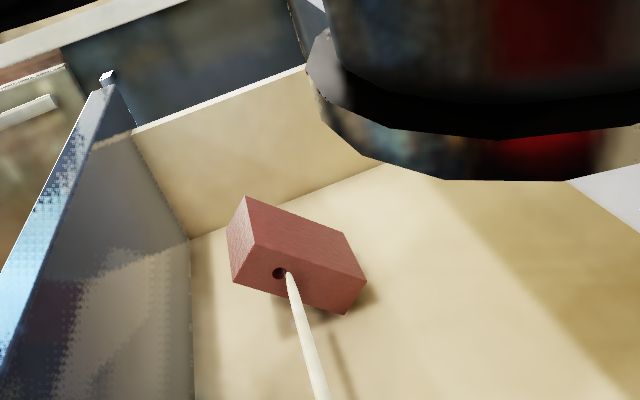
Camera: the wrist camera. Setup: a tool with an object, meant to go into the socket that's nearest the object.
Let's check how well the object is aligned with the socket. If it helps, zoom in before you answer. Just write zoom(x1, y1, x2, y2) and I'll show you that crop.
zoom(230, 230, 330, 330)
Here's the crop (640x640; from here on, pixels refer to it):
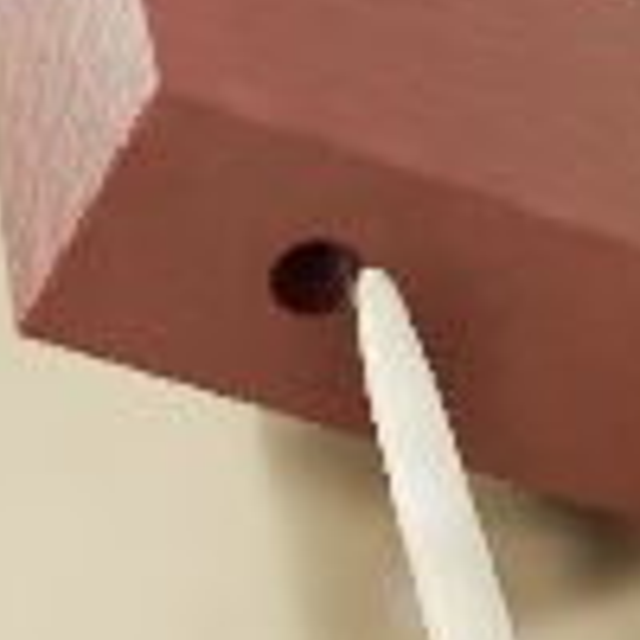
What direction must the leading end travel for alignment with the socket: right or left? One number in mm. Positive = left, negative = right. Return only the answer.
4.4
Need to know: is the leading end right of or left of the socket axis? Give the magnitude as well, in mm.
Right, 4.4 mm
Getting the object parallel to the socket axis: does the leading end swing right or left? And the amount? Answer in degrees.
0°
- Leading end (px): (370, 276)
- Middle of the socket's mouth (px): (316, 278)
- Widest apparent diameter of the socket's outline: 96 px
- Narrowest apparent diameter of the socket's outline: 75 px
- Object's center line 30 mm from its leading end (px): (437, 514)
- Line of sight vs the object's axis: 38°
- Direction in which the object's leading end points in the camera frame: [-0.22, -0.48, 0.85]
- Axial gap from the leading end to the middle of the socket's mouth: 4.5 mm
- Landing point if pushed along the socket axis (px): (361, 244)
